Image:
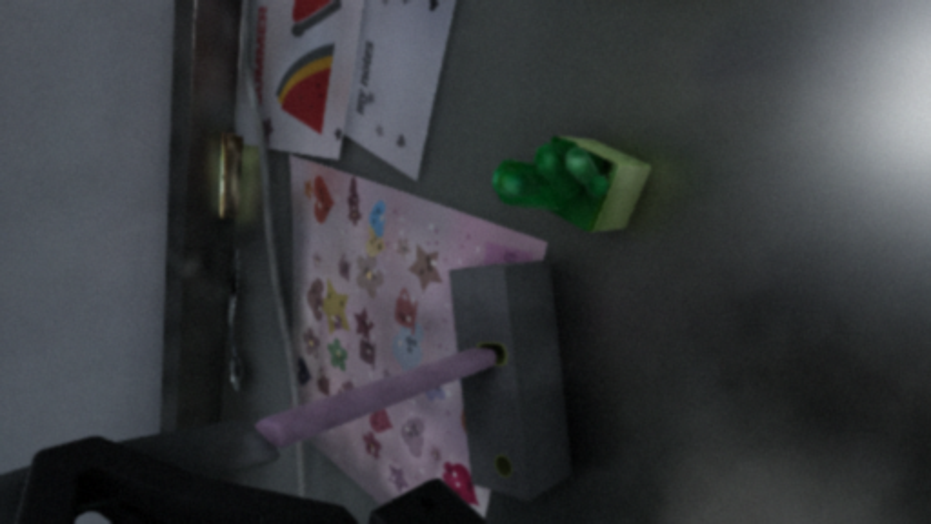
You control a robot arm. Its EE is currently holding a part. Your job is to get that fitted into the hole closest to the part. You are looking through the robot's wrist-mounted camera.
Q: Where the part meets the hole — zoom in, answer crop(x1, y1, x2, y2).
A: crop(350, 270, 540, 460)
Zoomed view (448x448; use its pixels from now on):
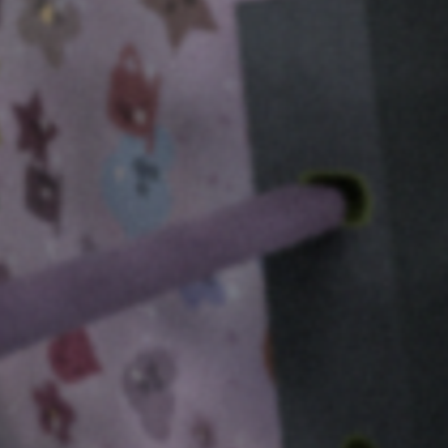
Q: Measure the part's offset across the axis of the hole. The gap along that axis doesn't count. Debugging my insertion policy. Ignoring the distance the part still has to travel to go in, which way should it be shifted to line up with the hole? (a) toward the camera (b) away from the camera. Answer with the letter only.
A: a
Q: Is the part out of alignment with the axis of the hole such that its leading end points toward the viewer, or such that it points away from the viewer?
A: away
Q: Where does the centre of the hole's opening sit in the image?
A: (333, 198)
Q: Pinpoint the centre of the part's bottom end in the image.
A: (320, 203)
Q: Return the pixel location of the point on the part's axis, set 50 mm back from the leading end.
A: (130, 269)
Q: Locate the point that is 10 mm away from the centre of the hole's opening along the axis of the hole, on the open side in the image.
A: (297, 209)
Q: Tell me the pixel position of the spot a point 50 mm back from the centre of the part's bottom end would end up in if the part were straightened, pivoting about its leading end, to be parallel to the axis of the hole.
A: (112, 266)
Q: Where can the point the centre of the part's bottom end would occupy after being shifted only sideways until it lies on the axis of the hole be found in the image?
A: (327, 200)
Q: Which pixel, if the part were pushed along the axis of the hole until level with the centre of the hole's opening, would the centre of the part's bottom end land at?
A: (327, 200)
